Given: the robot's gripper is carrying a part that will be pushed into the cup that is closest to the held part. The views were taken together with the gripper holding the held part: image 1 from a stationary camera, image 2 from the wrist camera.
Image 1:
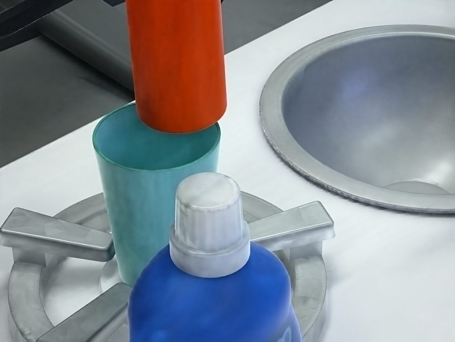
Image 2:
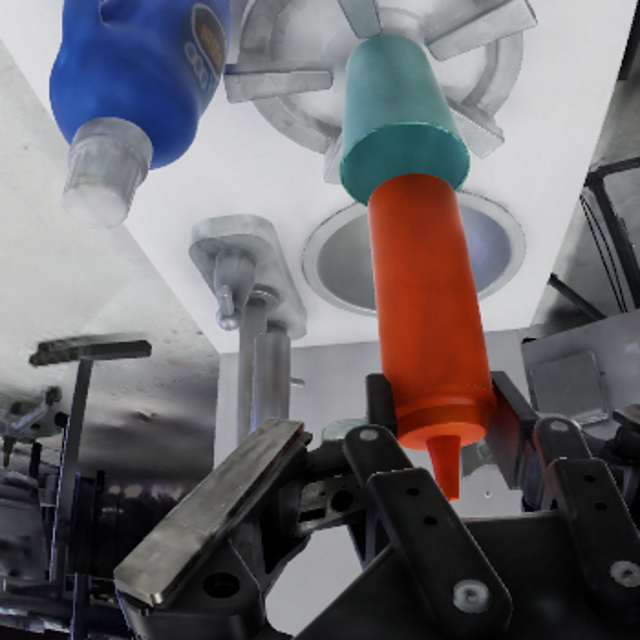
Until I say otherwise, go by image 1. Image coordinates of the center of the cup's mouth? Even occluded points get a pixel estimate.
(156, 134)
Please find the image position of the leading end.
(181, 108)
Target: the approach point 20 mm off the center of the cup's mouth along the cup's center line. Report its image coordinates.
(154, 89)
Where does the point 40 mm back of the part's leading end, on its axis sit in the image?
(174, 18)
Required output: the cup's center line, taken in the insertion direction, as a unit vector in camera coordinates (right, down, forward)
[0.01, 0.81, 0.59]
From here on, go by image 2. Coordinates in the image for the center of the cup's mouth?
(405, 170)
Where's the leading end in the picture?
(412, 203)
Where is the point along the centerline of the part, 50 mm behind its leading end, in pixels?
(428, 315)
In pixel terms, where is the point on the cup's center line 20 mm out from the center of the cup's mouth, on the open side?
(411, 212)
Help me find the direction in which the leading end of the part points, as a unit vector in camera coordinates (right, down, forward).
[-0.02, -0.87, 0.49]
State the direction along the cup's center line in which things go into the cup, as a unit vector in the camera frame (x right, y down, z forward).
[-0.02, -0.89, 0.46]
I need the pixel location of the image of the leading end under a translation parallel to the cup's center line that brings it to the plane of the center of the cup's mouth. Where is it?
(411, 196)
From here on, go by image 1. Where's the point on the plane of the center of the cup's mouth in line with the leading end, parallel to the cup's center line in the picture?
(182, 116)
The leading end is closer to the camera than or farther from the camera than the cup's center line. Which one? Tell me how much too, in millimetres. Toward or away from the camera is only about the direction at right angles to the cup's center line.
Farther, 10.9 mm
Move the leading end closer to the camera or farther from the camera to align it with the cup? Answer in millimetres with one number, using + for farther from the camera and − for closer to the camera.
-10.9
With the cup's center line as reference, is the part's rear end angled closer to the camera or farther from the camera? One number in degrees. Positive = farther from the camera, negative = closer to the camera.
-1
